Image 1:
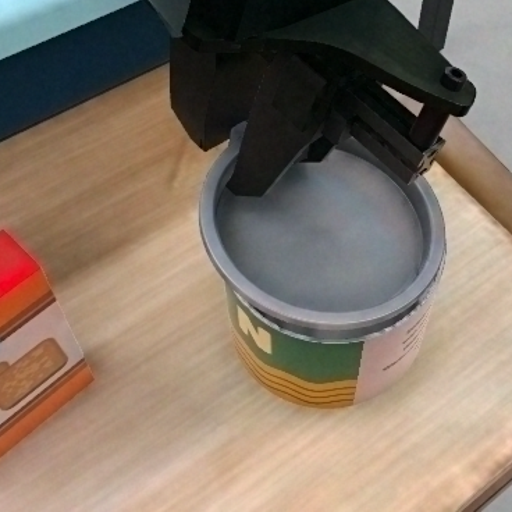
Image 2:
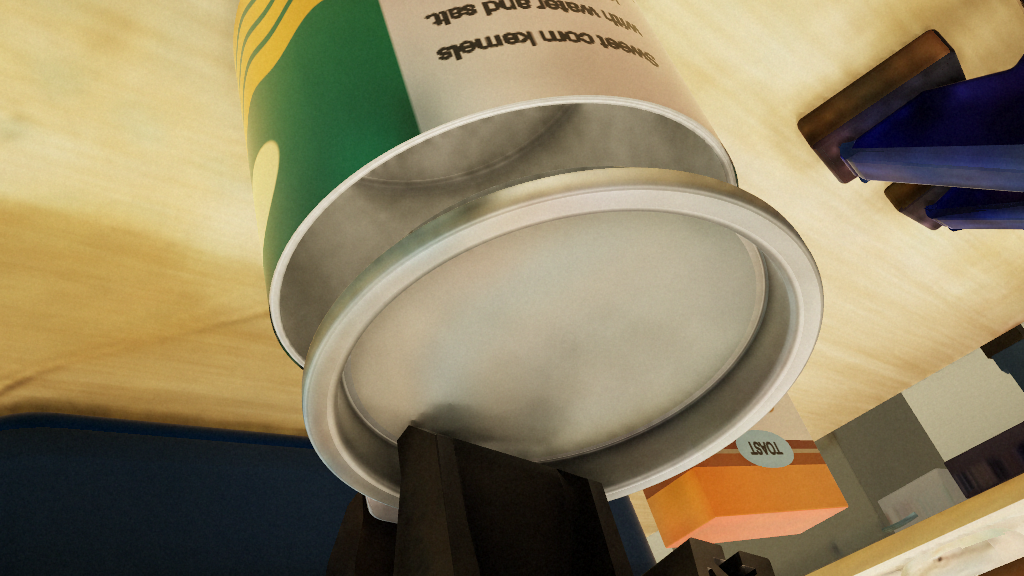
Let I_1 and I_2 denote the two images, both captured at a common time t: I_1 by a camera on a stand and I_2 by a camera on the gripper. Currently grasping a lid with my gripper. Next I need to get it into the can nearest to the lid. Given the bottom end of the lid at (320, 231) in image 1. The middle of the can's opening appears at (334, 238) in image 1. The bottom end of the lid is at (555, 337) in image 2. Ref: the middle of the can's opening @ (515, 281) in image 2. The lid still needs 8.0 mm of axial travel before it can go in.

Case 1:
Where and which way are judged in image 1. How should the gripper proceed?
Swing the lid's rear end 9° left and 4° to the near side, pivoting on its leading end. Move the lid 4 mm right and 3 mm to the far side. Then slide it straight in.
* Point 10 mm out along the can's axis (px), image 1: (335, 219)
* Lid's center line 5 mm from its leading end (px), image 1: (323, 221)
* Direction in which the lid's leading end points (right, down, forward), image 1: [-0.26, 0.60, 0.76]
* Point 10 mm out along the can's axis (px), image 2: (536, 342)
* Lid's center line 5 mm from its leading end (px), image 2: (564, 367)
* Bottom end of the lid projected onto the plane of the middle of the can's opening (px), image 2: (538, 290)
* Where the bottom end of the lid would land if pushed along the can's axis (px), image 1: (319, 246)

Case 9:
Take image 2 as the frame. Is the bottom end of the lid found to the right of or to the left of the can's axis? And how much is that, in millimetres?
Right, 3 mm

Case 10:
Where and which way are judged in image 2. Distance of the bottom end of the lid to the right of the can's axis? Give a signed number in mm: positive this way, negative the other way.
+3

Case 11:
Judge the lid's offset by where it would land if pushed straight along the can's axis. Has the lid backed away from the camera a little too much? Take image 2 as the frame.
Yes

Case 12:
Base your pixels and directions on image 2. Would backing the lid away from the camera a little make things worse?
Yes
